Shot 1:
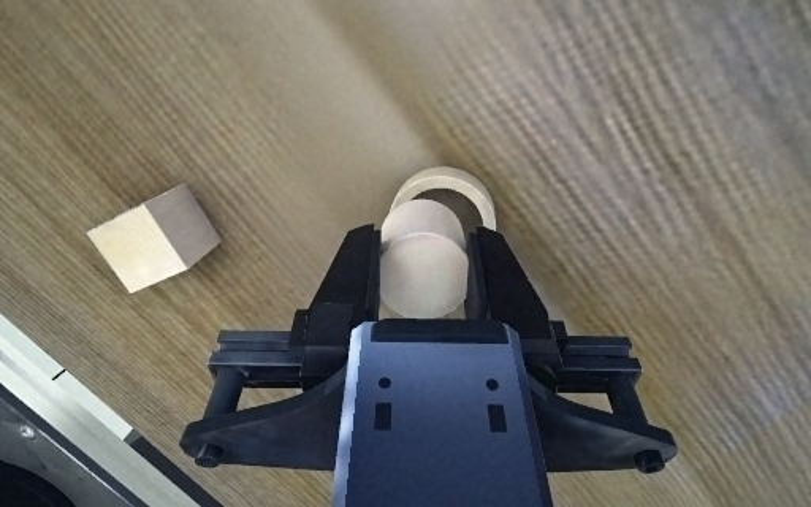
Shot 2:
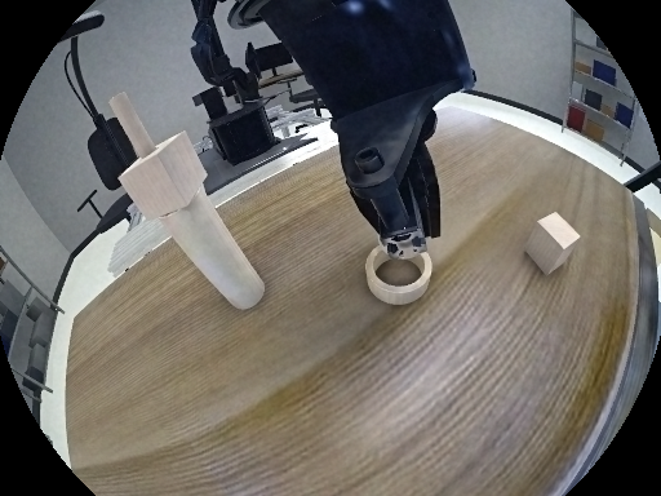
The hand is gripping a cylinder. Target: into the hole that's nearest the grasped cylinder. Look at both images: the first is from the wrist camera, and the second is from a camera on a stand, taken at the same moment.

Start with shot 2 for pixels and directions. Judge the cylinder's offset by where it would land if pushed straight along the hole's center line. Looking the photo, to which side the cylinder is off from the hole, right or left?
Right
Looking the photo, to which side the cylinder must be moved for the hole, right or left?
Left
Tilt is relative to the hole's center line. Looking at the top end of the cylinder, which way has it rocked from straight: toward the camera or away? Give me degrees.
Toward the camera, 7°
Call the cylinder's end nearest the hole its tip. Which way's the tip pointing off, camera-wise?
Away from the camera.
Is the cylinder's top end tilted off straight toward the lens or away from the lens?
Toward the lens, 7 degrees.
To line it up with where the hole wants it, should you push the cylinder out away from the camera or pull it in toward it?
Pull in
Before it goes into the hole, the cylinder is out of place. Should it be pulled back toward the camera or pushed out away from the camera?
Pulled back
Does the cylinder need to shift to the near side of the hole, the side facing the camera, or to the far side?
near
